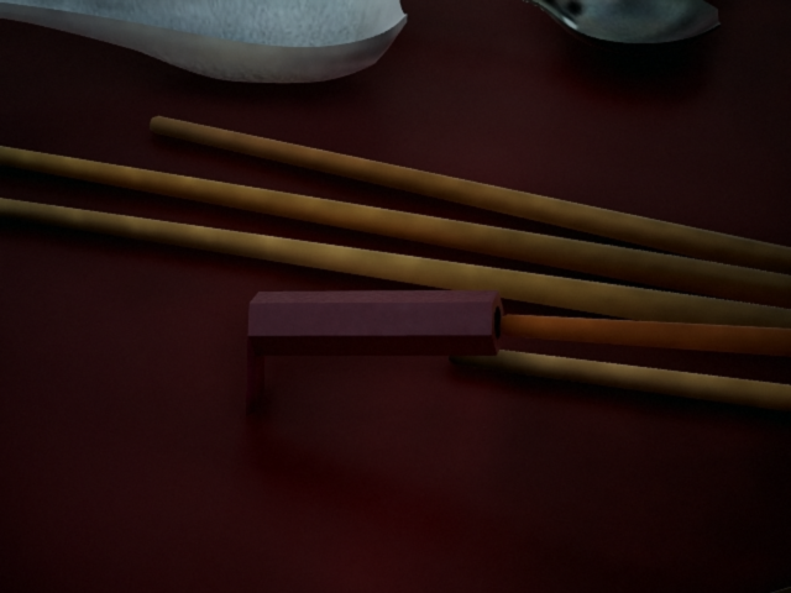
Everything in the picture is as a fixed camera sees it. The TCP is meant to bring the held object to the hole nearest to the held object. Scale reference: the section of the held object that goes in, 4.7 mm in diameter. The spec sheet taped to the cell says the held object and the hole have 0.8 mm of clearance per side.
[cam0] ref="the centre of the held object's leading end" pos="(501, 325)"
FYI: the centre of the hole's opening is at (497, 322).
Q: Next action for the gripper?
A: Swing the held object's tail end 4° up in the image, pivoting on its leading end. Then push it straight in.
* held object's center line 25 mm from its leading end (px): (632, 333)
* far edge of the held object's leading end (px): (504, 325)
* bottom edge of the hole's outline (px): (497, 339)
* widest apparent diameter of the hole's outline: 34 px
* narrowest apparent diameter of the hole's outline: 7 px
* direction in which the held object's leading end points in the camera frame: [-0.96, -0.06, 0.27]
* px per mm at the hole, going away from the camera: 1.1
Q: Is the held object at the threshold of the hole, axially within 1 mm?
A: yes
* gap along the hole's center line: 0.7 mm
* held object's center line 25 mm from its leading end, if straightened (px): (632, 324)
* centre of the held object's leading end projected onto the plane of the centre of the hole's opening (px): (498, 325)
